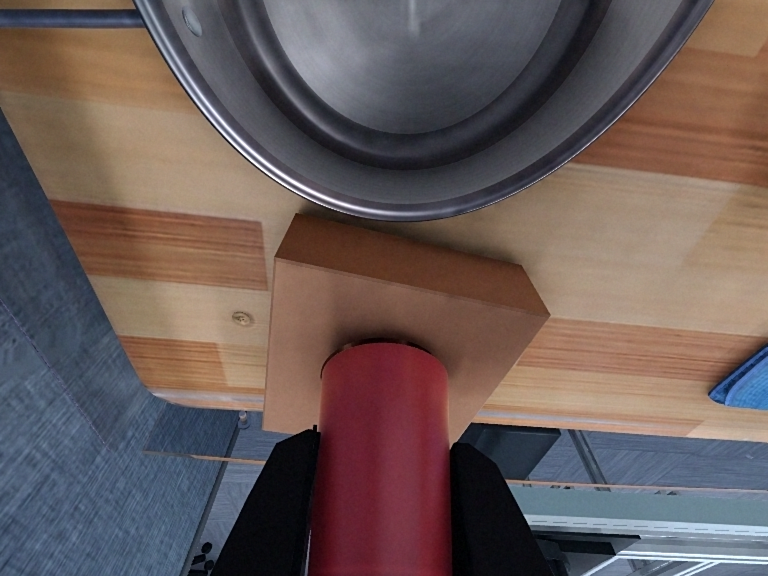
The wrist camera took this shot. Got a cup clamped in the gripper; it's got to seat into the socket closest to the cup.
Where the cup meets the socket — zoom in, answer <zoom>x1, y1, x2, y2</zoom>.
<zoom>130, 160, 510, 540</zoom>
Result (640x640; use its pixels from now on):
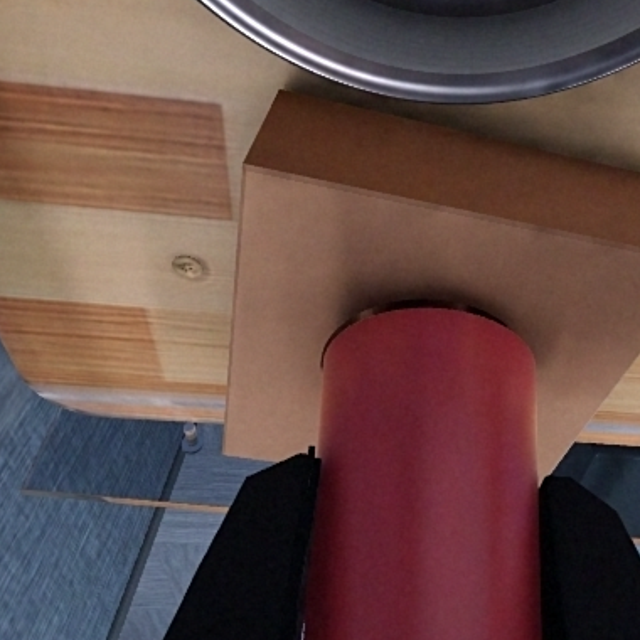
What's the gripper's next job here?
Swing the cup's back end 6 deg closer to the camera, pivoting on its leading end. Shift the cup 1.0 mm left and 3.8 mm farther from the camera. Then slide it straight in.
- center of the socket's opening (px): x=424, y=371
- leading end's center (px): x=429, y=372
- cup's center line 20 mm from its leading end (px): x=426, y=473
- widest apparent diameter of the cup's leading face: 212 px
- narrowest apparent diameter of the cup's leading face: 116 px
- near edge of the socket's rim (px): x=424, y=298
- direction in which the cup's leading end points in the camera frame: [0.02, -0.68, 0.73]
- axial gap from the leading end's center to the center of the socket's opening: 3.0 mm
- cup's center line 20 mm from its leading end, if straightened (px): x=429, y=467
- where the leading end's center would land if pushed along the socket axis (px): x=429, y=360
